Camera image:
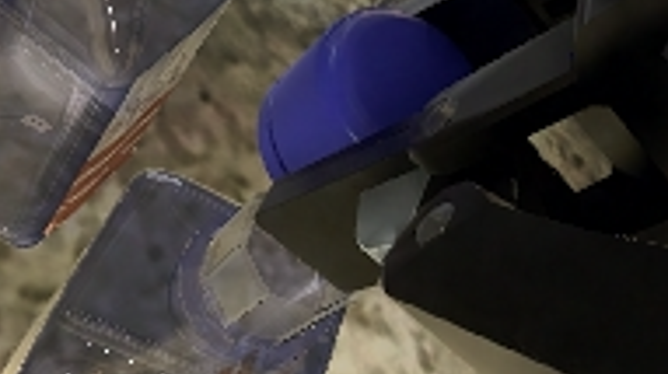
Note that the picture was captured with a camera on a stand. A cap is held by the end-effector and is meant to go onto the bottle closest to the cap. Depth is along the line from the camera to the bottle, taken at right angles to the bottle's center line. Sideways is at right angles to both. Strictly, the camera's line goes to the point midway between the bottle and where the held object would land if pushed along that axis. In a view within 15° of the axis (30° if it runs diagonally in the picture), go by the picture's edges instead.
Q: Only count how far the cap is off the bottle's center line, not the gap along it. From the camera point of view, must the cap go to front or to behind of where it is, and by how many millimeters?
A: To front, 9.3 mm

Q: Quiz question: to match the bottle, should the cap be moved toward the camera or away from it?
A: Toward it

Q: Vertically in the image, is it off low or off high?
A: High
